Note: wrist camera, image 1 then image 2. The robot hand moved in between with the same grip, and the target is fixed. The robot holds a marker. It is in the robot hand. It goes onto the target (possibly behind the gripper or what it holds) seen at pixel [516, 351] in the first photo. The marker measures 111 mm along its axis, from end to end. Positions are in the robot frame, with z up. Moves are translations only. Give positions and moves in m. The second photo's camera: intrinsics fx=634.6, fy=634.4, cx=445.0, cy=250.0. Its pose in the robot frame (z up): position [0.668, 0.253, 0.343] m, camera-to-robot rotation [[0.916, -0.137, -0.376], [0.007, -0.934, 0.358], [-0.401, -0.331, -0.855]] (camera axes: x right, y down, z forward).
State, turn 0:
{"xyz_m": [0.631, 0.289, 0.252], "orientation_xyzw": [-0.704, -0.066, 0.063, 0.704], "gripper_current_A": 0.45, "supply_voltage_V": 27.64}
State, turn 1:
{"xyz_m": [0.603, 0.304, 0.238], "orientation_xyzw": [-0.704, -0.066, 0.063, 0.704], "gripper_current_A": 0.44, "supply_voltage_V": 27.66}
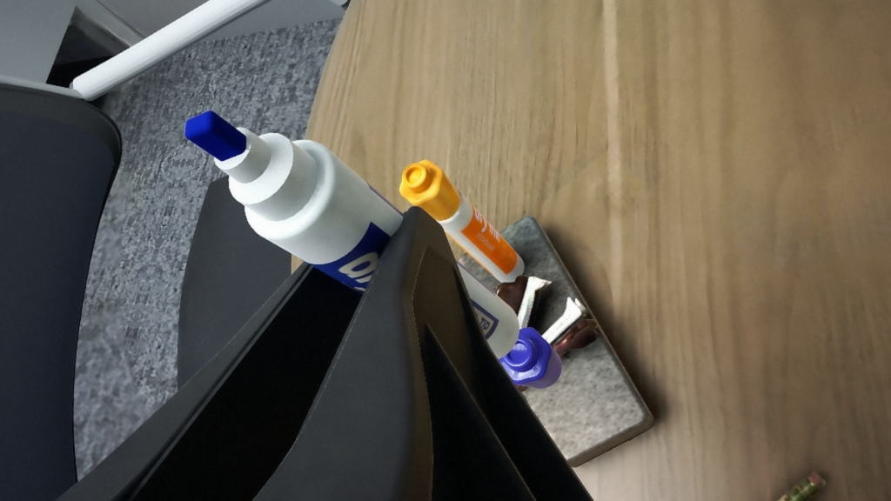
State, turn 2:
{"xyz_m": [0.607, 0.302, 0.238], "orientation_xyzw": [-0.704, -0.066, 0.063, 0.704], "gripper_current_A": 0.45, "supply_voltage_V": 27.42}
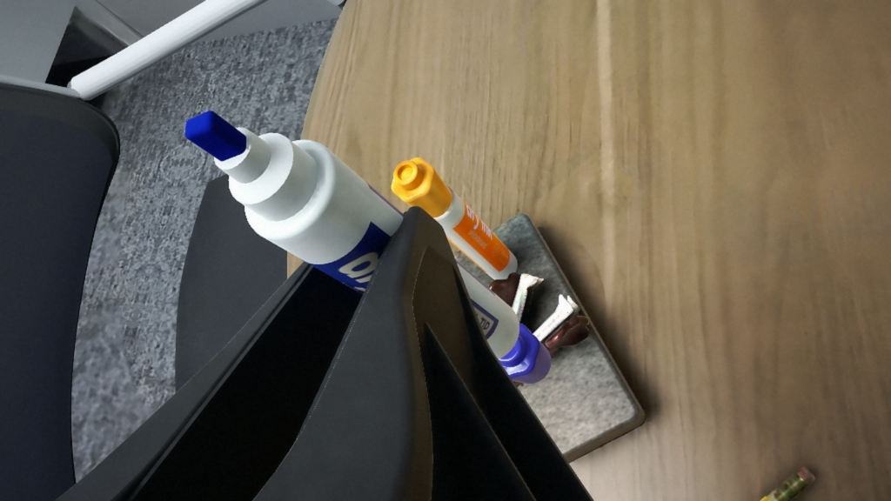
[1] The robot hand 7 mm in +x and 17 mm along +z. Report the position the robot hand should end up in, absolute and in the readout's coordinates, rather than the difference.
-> [0.614, 0.302, 0.255]
